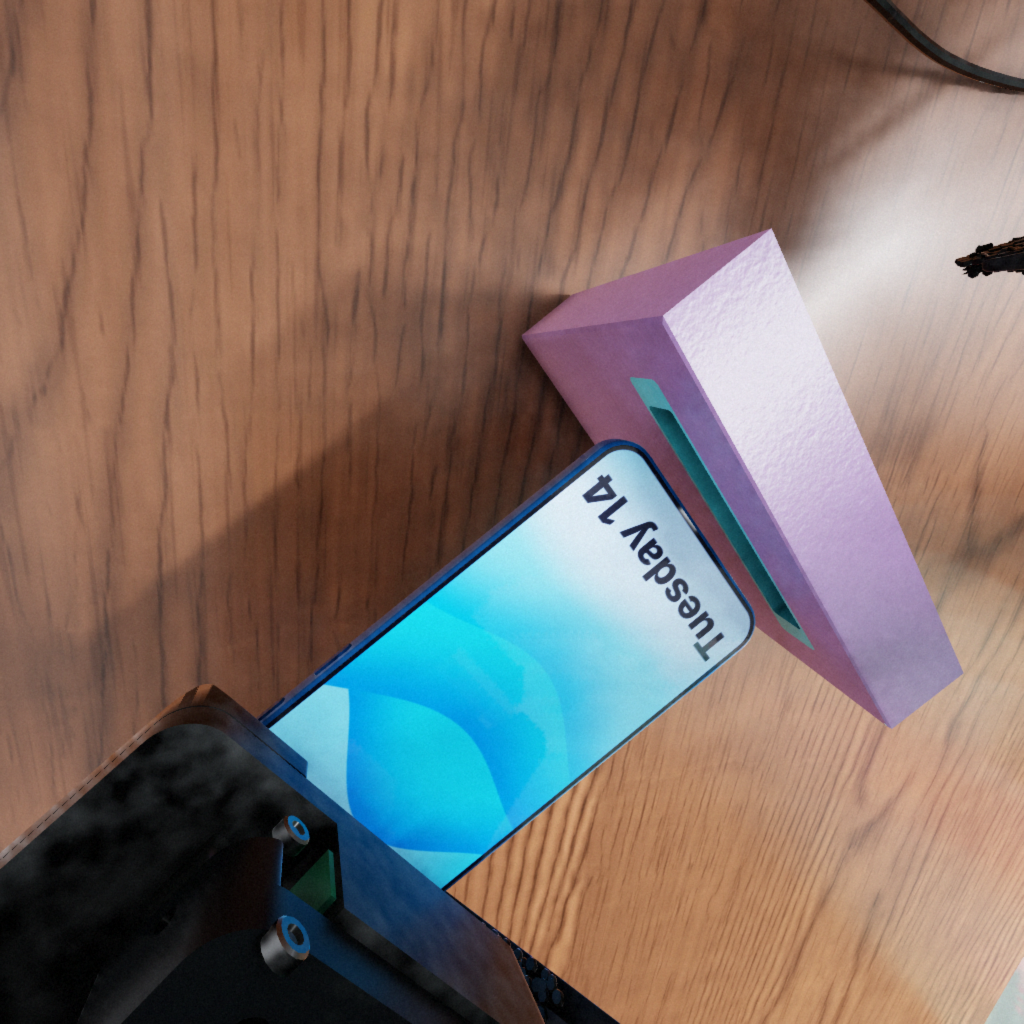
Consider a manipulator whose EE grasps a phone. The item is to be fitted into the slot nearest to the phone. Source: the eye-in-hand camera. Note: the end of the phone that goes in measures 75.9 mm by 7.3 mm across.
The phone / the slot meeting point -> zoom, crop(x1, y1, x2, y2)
crop(240, 320, 820, 900)
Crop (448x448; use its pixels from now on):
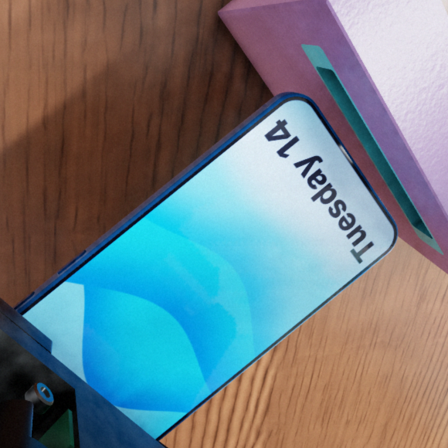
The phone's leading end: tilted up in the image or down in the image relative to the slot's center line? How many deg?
up, 1 deg
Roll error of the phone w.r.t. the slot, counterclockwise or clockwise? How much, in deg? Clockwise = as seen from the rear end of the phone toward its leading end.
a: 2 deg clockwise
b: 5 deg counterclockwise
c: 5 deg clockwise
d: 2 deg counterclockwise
b
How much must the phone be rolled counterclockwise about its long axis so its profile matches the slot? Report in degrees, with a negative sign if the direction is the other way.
-5
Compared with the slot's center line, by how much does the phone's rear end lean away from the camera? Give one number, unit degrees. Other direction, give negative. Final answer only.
-2
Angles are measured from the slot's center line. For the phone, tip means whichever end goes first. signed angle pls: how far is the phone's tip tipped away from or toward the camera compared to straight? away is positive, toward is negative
+2°
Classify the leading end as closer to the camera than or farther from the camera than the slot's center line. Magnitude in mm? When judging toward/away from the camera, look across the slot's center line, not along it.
farther, 4.1 mm
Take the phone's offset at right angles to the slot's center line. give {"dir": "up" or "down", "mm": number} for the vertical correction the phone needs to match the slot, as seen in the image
{"dir": "down", "mm": 3.9}
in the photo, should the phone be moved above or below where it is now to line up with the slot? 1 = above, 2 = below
2
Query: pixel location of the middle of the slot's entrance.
(378, 159)
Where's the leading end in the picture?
(354, 163)
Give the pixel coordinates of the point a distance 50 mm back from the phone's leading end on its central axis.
(246, 250)
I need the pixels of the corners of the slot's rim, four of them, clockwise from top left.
(314, 66), (332, 69), (433, 240), (412, 225)
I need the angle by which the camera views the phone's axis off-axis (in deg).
75 deg
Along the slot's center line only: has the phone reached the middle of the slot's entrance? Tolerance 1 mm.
no
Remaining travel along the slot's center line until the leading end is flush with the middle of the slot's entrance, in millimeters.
6.4 mm
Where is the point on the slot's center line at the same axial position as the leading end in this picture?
(364, 170)
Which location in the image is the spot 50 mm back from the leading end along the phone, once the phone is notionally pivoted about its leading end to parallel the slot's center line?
(246, 249)
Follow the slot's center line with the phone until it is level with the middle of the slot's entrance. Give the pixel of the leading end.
(368, 152)
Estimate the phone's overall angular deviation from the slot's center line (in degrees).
2 deg
